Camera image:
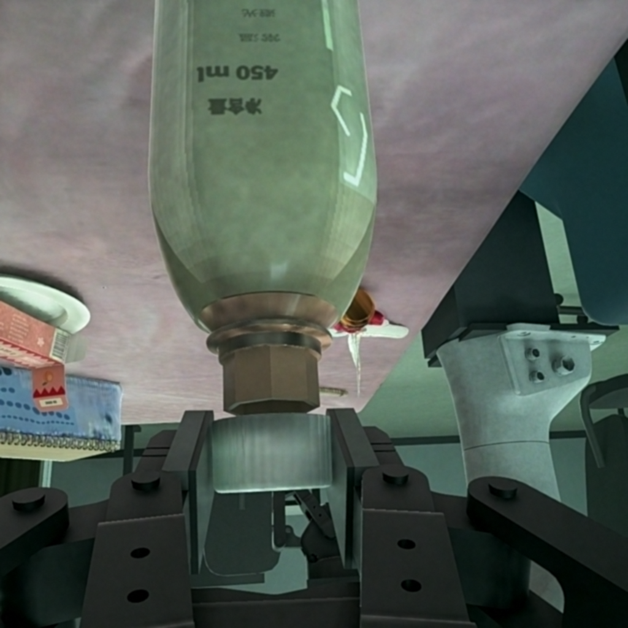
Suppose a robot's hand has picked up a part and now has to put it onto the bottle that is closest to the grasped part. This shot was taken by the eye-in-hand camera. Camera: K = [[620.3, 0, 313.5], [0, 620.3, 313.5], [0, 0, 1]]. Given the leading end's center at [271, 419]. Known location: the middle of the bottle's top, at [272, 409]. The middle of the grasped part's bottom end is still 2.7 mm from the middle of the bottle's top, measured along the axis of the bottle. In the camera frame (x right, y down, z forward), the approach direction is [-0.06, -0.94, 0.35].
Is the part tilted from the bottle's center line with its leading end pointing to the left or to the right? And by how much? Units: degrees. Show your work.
Leading end at [271, 419]
10 mm back along its center line: [273, 462]
If it were straight, that would be at [273, 461]
The difference has a component of 0.2 px to the left
At about 4.22 px/mm, that's 0.2 / 4.22 = 0.0 mm
Its tail end leans asin(0.0 / 10) = 0° that way
Answer: 0°

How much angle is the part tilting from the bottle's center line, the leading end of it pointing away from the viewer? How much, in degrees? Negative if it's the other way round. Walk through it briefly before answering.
If it were straight, the part would be seen about 79° from end-on
It's seen about 84° from end-on
Its tail end leans 84 - 79 = 5° away from the viewer, so its leading end points toward the viewer
Answer: -5
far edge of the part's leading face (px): [272, 425]
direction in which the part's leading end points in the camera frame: [-0.05, -0.96, 0.26]
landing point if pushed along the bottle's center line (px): [271, 409]
